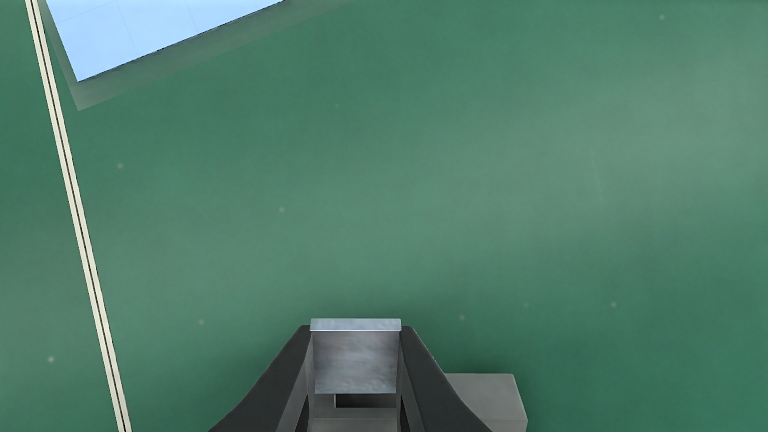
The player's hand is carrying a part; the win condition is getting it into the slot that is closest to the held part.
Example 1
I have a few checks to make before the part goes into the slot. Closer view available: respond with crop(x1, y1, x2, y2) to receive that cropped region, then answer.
crop(230, 162, 500, 432)
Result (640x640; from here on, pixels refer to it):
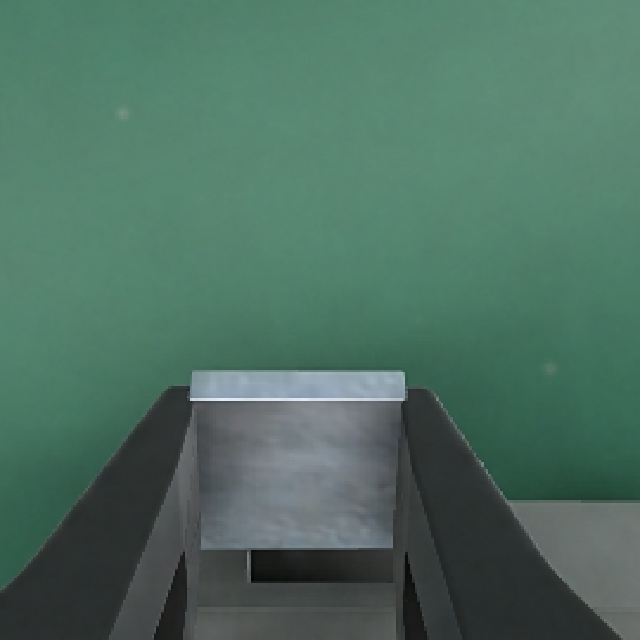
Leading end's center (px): x=298, y=533
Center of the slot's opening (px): x=349, y=560
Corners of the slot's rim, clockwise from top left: x=249, y=539, x=449, y=539, x=453, y=582, x=244, y=582
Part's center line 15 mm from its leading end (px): x=298, y=423
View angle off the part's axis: 40 deg
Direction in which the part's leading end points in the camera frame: [-0.03, 0.86, 0.50]
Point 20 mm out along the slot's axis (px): x=351, y=416
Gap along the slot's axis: 7.0 mm
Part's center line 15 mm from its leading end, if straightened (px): x=297, y=419
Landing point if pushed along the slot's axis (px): x=299, y=582
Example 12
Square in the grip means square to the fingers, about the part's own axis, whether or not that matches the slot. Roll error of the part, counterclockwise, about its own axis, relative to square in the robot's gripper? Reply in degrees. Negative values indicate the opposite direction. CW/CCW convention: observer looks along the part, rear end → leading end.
0
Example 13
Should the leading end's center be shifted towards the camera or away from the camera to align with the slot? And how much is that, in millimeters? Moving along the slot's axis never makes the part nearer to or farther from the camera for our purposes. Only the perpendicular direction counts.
Away, 2.7 mm
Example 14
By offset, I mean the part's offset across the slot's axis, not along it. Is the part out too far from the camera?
No
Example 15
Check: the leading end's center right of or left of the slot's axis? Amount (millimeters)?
Left, 5.2 mm
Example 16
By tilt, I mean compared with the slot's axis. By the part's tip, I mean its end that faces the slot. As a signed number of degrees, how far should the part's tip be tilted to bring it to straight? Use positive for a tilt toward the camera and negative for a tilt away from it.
+2°
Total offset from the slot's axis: 5.9 mm
